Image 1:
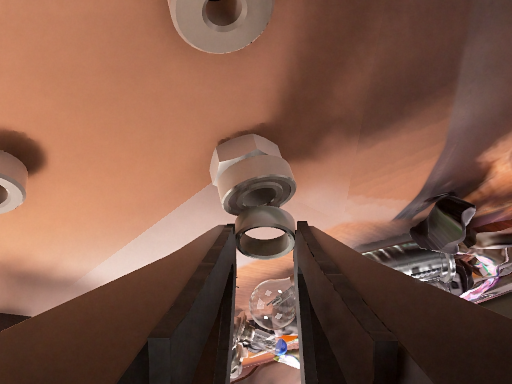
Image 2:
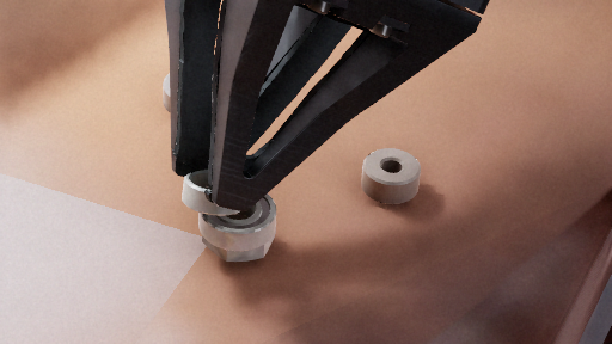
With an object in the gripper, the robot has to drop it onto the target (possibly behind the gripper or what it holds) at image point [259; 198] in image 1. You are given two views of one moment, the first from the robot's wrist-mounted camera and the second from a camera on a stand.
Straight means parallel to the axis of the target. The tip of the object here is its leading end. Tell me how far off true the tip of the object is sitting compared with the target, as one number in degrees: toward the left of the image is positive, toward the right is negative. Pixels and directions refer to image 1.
-11°
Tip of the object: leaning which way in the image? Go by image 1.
Right
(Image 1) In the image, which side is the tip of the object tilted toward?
Right
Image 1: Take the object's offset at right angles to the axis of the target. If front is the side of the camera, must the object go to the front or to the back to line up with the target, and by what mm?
To the front, 8 mm.
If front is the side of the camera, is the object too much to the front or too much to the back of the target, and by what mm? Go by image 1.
Too much to the back, 8 mm.
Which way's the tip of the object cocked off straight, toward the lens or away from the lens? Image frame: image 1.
Away
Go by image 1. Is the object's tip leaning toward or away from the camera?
It's leaning away from the camera.
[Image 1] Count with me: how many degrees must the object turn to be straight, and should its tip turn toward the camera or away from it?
14 degrees, toward the camera.
